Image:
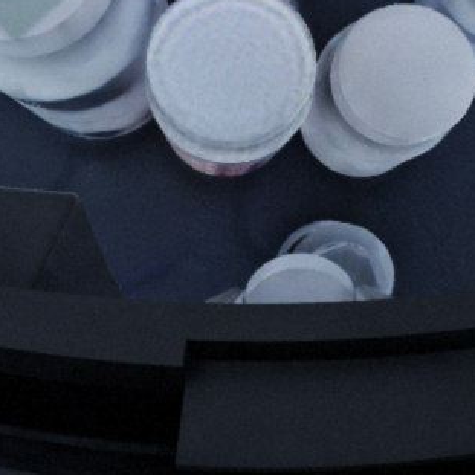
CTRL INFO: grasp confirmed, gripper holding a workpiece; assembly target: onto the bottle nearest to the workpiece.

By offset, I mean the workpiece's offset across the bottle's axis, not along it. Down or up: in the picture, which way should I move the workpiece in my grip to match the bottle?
up
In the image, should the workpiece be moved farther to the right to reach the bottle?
Yes
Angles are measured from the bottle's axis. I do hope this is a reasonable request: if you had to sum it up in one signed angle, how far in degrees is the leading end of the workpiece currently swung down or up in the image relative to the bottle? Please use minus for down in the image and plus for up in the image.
+15°
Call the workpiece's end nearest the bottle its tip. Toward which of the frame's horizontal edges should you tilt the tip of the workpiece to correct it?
Toward the bottom edge
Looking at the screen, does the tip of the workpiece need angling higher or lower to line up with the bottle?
Lower
